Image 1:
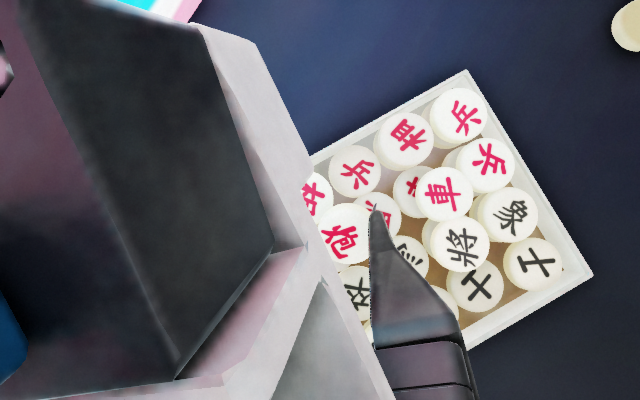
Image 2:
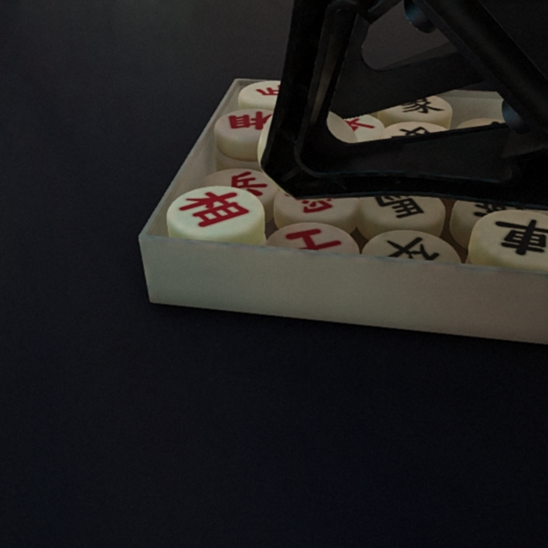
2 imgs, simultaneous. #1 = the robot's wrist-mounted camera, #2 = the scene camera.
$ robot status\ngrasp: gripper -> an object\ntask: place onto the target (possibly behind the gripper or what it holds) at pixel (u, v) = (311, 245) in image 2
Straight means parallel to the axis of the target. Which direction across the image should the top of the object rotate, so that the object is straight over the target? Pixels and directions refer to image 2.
Left
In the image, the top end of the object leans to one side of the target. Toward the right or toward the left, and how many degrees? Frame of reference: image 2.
Toward the right, 14°
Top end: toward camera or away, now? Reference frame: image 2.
toward
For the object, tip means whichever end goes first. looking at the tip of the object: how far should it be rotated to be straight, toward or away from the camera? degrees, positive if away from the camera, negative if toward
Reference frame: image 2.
-23°
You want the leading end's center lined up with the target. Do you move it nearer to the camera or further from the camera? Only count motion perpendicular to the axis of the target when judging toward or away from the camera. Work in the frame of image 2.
Nearer
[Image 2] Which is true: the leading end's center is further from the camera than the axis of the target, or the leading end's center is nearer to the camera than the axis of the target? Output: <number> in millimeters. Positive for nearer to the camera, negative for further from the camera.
-10.8
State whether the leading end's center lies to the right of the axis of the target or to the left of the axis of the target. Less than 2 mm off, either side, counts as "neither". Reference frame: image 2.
Left
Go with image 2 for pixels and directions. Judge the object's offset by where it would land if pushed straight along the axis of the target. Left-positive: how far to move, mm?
-2.5 mm
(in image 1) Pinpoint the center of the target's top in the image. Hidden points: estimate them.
(331,246)
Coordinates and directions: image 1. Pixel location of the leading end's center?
(348,229)
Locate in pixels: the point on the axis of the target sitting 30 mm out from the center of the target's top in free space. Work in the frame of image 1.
(333,249)
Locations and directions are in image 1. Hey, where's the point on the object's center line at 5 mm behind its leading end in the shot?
(347,234)
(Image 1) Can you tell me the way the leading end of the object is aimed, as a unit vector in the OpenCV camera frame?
[0.17, -0.35, 0.92]
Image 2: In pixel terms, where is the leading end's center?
(304,163)
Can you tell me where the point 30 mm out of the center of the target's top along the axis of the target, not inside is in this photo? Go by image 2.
(314,144)
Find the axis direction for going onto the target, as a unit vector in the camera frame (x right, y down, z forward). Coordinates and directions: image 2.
[0.01, 0.79, 0.61]
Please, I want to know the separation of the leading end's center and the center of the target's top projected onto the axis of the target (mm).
19.4
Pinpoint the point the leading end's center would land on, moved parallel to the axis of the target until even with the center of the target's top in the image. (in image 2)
(303,223)
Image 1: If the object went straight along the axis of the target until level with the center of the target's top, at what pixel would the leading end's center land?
(346,229)
